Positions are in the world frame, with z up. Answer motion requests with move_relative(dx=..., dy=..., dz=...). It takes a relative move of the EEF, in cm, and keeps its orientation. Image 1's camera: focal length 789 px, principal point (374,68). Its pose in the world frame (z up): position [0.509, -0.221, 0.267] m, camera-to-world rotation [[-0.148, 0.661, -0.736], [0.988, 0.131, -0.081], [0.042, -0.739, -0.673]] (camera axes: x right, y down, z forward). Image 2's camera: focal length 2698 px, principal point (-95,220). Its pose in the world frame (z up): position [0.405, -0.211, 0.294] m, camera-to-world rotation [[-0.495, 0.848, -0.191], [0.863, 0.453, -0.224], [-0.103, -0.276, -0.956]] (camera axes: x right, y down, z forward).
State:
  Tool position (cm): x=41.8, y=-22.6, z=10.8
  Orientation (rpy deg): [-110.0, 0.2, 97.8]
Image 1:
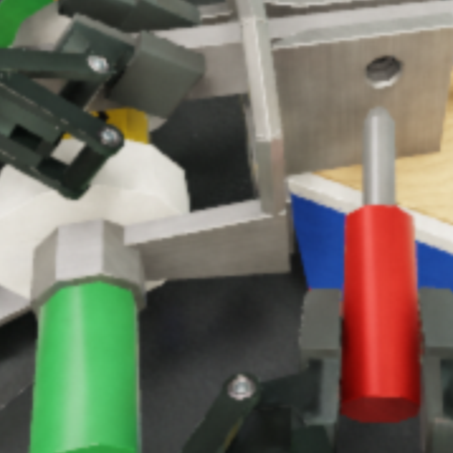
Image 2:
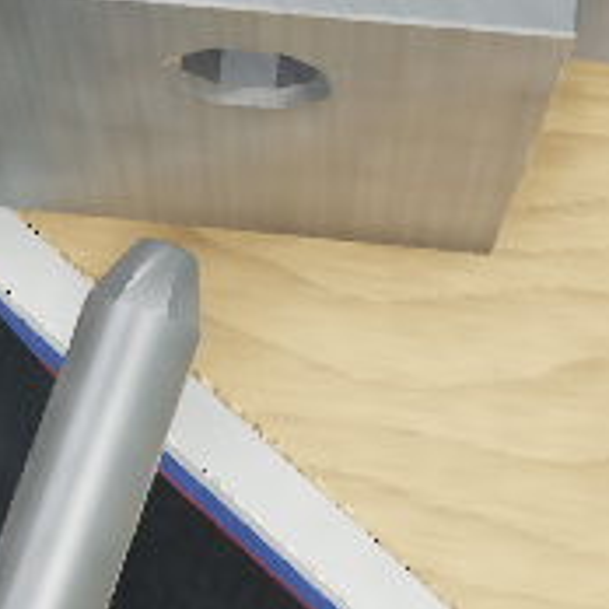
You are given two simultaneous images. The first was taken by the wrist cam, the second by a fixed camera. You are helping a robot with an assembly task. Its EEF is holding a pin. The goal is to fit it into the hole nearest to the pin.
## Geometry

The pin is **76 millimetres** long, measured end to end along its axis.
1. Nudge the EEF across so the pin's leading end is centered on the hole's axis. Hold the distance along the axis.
move_relative(dx=-0.1, dy=0.4, dz=0.3)

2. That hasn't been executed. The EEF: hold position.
move_relative(dx=0.0, dy=0.0, dz=0.0)
